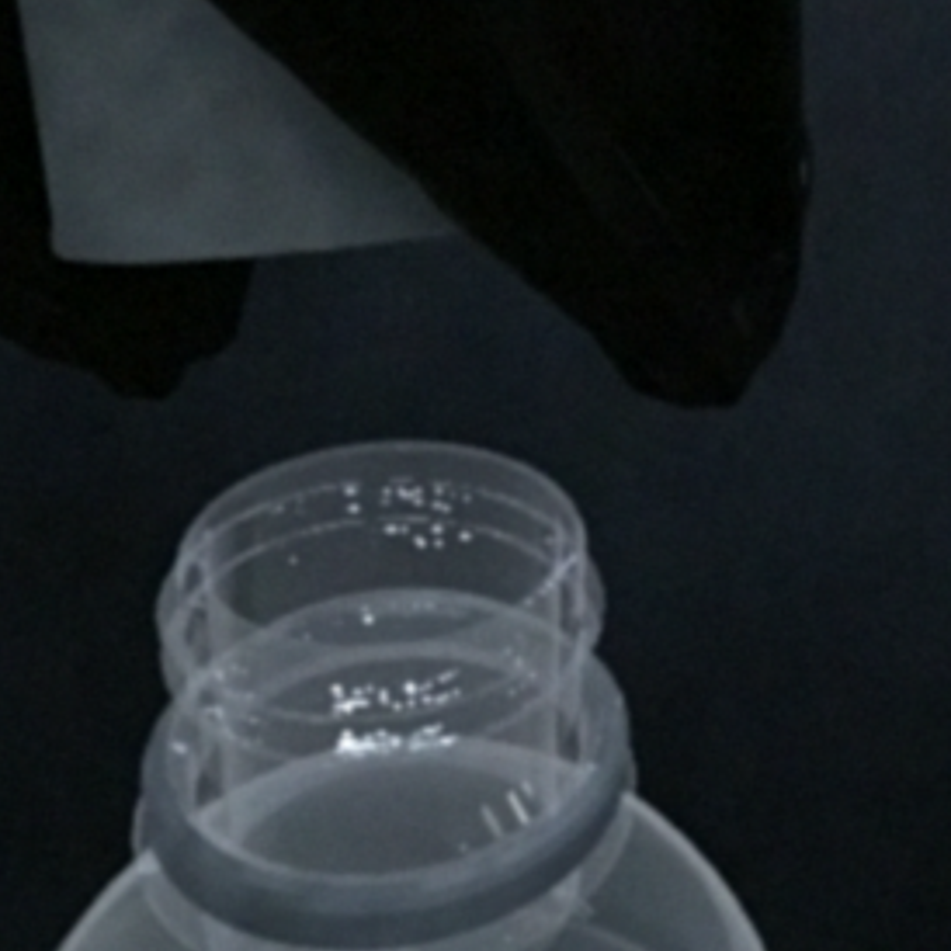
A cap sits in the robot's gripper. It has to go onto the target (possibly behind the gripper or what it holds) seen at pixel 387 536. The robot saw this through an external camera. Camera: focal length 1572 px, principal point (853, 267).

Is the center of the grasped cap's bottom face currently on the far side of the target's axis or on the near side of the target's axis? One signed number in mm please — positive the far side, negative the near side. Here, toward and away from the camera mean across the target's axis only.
-8.1
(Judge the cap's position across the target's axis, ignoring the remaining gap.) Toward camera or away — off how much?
8.1 mm toward the camera.
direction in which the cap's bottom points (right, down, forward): [0.09, 0.98, 0.15]
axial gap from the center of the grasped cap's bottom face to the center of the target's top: 25.6 mm
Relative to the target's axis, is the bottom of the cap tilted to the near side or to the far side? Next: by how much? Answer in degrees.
near side, 17 degrees
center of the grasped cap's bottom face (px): (381, 211)
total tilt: 18 degrees
